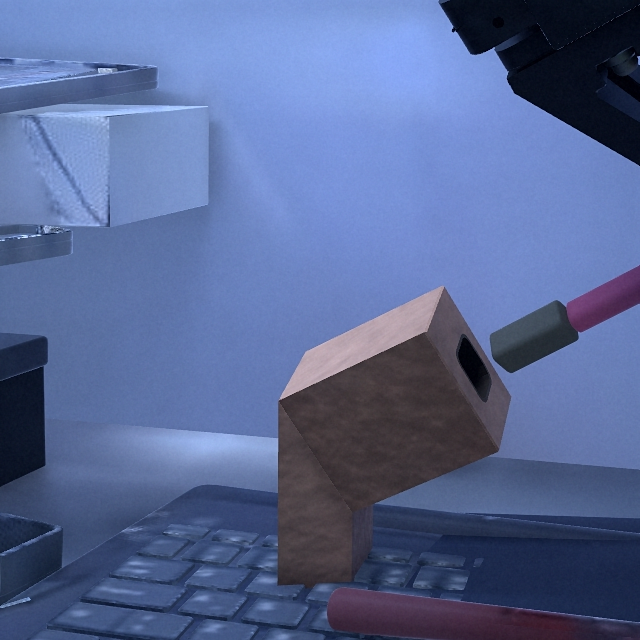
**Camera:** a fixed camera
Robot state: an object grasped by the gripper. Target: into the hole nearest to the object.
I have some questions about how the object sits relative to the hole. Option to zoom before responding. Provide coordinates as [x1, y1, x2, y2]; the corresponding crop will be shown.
[380, 240, 640, 500]
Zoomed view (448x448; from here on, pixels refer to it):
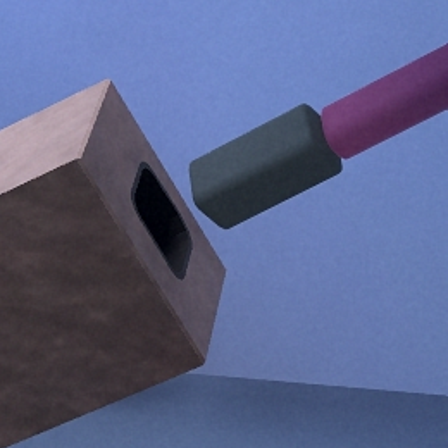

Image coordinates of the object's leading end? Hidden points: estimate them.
(205, 197)

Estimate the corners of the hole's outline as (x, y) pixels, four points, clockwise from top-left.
(145, 160), (191, 235), (179, 280), (131, 202)

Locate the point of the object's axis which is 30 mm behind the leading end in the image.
(365, 114)

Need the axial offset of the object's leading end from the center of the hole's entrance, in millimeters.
8.1 mm

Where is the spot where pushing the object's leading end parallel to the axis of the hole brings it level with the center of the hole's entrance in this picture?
(162, 216)

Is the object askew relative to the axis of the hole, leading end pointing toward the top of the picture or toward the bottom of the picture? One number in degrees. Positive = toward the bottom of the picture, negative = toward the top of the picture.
+3

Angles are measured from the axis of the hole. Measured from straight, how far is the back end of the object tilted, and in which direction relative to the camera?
5°, toward the camera

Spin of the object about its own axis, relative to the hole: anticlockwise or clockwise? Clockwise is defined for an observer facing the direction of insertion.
anticlockwise

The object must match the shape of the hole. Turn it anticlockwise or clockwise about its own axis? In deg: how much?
clockwise, 27°
